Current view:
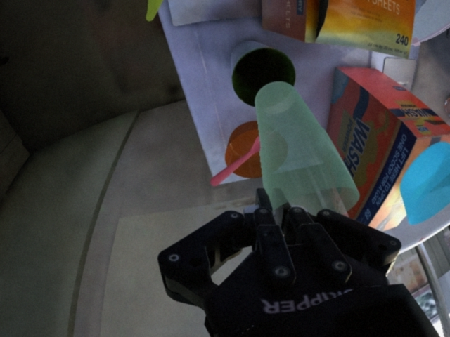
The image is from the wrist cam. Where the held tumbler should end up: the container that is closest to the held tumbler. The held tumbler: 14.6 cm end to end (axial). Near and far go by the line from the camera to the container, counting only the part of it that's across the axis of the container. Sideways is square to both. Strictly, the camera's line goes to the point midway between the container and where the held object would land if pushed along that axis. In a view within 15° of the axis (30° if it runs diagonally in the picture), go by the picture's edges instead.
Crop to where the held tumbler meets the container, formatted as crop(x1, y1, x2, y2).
crop(180, 0, 430, 250)
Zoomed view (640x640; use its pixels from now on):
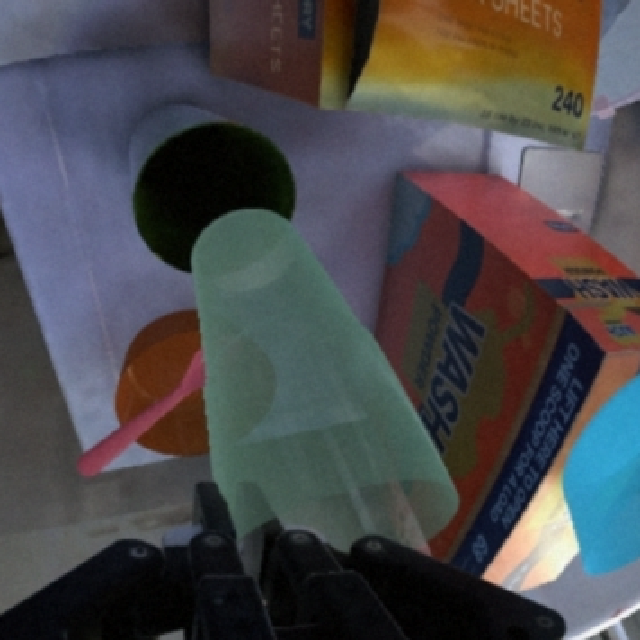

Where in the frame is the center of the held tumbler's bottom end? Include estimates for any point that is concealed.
[245, 253]

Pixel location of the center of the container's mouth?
[217, 202]

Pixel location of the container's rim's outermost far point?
[255, 260]

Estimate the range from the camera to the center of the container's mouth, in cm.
25.3 cm

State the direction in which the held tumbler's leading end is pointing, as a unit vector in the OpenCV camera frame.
[-0.06, -0.81, 0.58]

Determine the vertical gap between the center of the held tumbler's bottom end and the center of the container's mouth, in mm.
8 mm

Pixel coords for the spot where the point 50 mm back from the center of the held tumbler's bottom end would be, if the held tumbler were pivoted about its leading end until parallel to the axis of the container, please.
[279, 308]

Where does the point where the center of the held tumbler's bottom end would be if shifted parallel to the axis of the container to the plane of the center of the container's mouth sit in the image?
[241, 246]

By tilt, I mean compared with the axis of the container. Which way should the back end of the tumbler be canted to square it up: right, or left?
It should be canted right.

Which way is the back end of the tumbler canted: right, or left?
It's canted left.

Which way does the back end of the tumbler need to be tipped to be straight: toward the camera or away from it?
The back end needs to be tipped toward the camera.

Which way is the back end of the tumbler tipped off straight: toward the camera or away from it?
The back end is tipped away from the camera.

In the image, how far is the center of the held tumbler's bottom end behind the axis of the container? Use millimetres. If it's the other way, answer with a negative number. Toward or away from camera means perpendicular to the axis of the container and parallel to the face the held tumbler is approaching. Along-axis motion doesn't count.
27

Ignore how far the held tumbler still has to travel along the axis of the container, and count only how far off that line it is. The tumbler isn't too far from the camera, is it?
Yes, it is.
